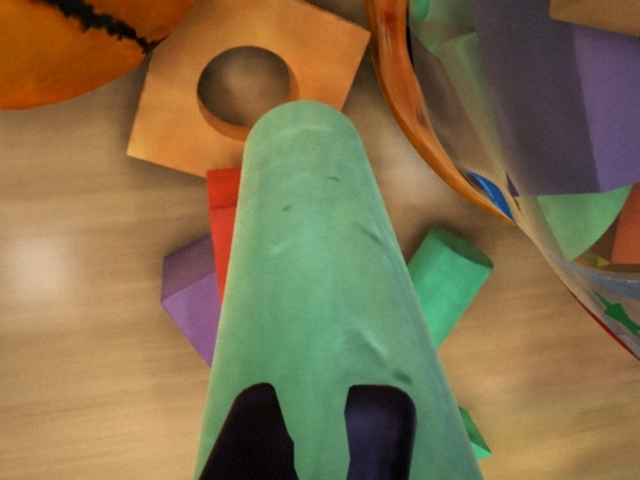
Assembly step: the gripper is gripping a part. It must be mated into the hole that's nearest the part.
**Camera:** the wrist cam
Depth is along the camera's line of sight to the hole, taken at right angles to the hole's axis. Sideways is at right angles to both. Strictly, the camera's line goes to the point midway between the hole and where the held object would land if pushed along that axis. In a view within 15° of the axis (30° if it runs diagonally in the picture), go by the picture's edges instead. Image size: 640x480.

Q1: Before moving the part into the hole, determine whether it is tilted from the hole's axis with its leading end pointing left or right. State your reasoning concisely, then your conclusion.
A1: Leading end at (303, 158)
50 mm back along its center line: (312, 235)
If it were straight, that would be at (341, 231)
The difference has a component of 28.9 px left
At about 4.21 px/mm, that's 28.9 / 4.21 = 6.9 mm
Its tail end leans asin(6.9 / 50) = 8° that way, so its leading end points right
So: Right
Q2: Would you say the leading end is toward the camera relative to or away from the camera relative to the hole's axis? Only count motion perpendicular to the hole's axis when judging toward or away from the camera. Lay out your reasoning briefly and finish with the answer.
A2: Leading end at (303, 158), hole at (248, 96)
Gap along the axis ≈ 56.3 mm
Pushed straight in, it lands at (277, 108)
Its miss has a component of 22.9 px away from the camera
Scale that way ≈ 2.54 px/mm
Offset = 22.9 / 2.54 = 9.0 mm
So: Away
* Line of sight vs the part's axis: 22 deg
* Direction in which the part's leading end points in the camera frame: [-0.07, -0.49, 0.87]
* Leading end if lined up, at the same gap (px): (267, 144)
